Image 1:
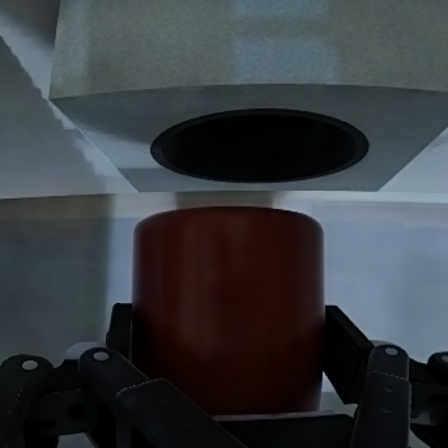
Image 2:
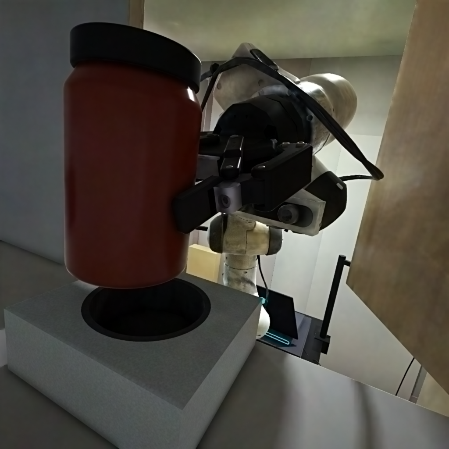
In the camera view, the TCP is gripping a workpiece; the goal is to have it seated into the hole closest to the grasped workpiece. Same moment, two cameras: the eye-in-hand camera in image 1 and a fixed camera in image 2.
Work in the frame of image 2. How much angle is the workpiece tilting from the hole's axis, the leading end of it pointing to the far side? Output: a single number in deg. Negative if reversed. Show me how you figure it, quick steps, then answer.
If it were straight, the workpiece would be seen about 67° from end-on
It's seen about 67° from end-on
Its back end leans 67 - 67 = 0°
Final answer: 0
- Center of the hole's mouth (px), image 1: (259, 154)
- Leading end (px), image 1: (228, 223)
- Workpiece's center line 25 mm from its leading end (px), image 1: (228, 290)
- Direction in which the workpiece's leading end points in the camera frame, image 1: [0.02, -1.00, 0.09]
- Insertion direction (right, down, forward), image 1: [0.03, -1.00, 0.10]
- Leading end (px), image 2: (130, 264)
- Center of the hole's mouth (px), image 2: (150, 301)
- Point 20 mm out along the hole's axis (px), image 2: (152, 273)
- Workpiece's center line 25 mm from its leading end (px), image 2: (131, 227)
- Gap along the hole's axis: 24.9 mm
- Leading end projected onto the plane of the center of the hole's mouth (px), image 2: (128, 299)
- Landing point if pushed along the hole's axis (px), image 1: (227, 160)
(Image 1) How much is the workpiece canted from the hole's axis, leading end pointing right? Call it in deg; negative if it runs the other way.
0
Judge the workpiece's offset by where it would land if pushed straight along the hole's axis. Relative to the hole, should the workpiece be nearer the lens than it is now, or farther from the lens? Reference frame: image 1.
Nearer
